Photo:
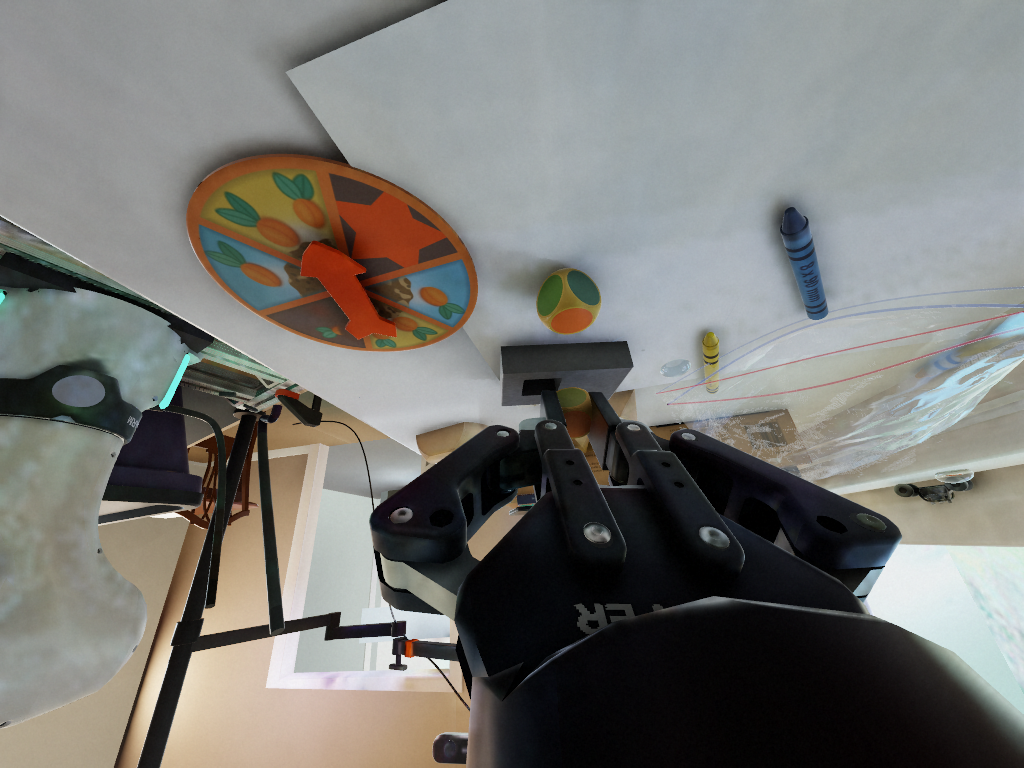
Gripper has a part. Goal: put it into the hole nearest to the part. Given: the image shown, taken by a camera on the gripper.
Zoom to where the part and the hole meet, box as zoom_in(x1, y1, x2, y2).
zoom_in(500, 310, 660, 470)
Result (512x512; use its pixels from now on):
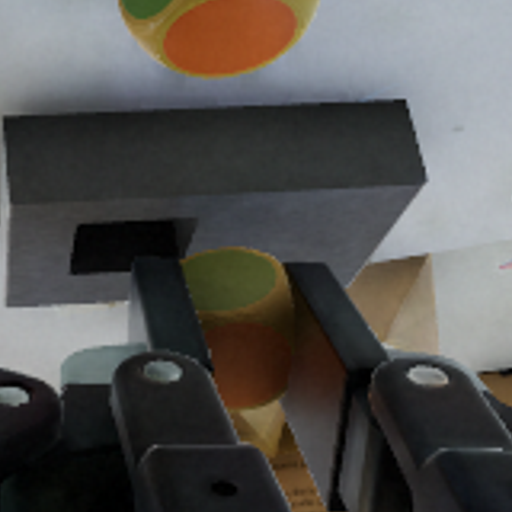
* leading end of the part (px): (220, 294)
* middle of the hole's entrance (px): (131, 247)
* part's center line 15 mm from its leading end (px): (234, 349)
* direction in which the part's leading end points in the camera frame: [0.00, -0.52, 0.86]
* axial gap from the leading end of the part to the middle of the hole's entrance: 13.5 mm
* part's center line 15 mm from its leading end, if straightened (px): (234, 380)
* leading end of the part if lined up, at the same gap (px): (140, 317)

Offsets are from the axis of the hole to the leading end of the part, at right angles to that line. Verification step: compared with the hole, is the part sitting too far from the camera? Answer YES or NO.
NO

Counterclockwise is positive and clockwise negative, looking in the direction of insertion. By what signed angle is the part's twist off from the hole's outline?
+12°

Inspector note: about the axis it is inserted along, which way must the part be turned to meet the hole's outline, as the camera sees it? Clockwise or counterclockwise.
clockwise

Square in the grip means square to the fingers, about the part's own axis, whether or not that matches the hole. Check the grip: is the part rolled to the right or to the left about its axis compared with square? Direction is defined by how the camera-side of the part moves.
left

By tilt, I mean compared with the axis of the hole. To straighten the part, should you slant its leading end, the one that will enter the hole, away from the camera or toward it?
toward

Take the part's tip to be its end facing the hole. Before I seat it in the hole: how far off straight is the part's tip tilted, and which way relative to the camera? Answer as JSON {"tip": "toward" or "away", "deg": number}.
{"tip": "away", "deg": 33}
